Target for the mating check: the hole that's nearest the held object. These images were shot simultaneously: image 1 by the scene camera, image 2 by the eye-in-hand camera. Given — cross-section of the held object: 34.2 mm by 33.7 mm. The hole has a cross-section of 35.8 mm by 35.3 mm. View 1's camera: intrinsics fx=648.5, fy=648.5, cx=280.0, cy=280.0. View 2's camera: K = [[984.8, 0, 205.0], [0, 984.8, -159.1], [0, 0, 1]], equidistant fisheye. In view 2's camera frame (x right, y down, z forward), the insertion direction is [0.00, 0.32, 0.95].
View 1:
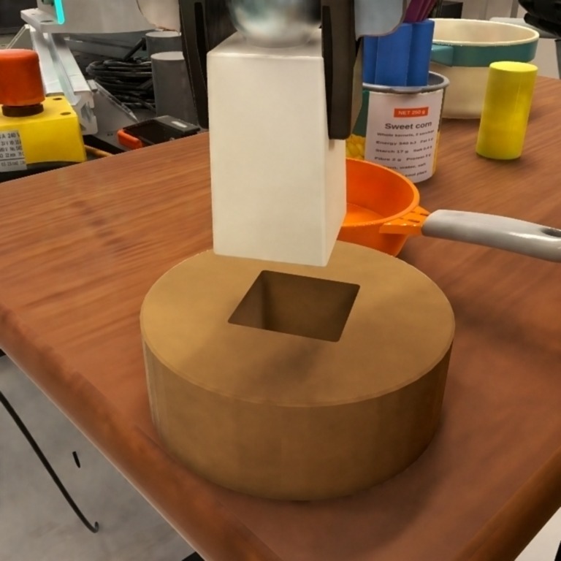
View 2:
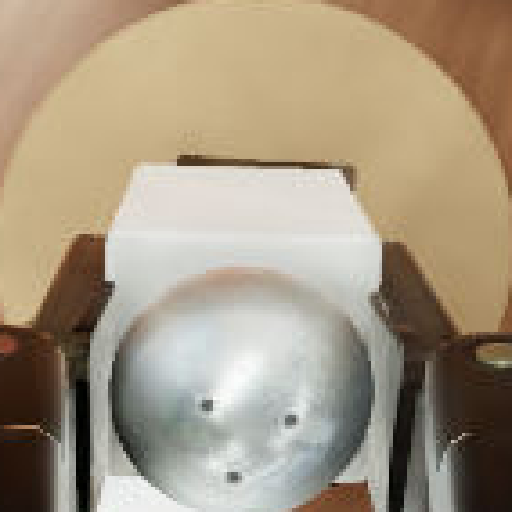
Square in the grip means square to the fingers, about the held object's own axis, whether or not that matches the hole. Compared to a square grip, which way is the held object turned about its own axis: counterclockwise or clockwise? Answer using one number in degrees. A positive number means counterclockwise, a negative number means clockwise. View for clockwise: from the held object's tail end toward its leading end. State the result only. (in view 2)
0.0

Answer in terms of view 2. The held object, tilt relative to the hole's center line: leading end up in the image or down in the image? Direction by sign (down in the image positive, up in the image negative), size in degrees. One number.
-4.6

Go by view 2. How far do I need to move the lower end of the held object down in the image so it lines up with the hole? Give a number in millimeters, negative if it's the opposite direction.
0

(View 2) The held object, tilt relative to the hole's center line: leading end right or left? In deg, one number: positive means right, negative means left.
+1.0

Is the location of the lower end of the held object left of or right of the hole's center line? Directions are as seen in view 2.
Left

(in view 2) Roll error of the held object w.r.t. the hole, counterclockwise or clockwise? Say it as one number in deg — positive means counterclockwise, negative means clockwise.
+2.2
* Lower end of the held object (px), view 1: (283, 233)
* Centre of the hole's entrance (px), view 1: (296, 302)
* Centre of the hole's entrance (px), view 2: (257, 252)
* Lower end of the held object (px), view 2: (235, 268)
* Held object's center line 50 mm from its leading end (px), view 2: (239, 347)
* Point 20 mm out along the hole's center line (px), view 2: (263, 263)
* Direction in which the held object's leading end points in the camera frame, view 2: [0.02, 0.24, 0.97]
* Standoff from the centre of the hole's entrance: 25 mm
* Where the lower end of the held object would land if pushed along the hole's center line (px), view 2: (231, 254)
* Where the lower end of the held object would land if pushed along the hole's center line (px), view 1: (282, 301)
